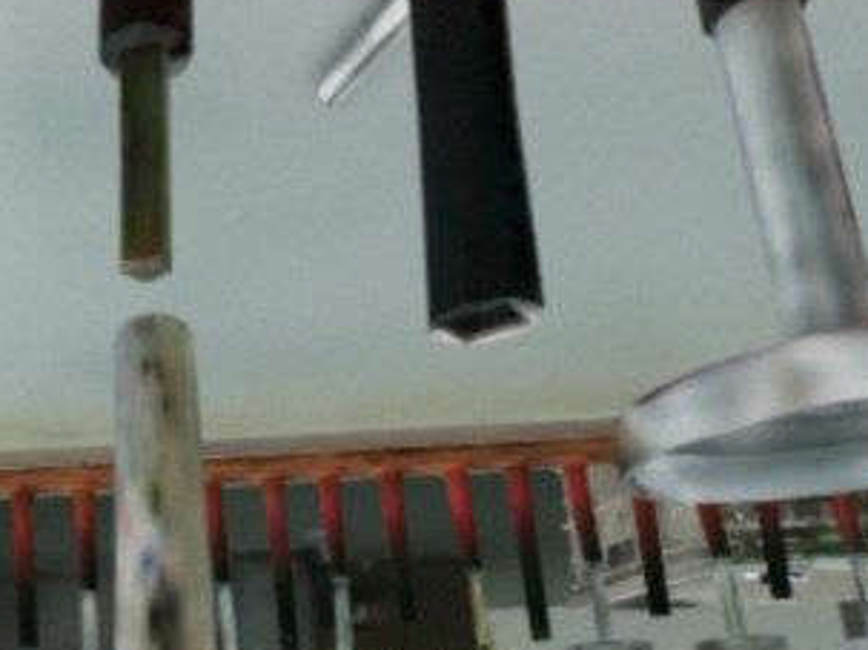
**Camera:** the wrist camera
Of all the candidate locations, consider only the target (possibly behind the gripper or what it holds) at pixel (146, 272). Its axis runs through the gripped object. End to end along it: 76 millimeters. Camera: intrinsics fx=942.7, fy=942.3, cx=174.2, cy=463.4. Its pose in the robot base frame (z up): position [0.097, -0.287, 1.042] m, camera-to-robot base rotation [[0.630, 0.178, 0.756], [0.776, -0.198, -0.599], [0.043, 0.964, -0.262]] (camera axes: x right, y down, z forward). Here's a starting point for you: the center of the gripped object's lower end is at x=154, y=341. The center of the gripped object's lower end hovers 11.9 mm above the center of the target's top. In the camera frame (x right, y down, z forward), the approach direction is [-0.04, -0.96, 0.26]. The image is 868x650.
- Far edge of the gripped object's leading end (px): x=155, y=367
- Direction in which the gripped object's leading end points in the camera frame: [-0.04, -0.82, 0.57]
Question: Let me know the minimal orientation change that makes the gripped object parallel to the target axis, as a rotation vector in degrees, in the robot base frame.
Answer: [12, 15, 0]
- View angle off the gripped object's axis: 48°
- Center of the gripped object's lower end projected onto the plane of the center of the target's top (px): x=151, y=271
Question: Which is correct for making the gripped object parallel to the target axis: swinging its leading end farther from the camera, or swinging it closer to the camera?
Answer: Closer
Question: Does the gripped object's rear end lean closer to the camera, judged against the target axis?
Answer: Yes
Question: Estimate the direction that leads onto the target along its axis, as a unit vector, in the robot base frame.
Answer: [0.00, 0.00, -1.00]
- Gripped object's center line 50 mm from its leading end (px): x=165, y=642
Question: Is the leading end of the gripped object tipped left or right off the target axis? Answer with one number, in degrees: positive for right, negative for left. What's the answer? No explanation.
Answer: 0
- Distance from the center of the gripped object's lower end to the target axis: 0.9 mm
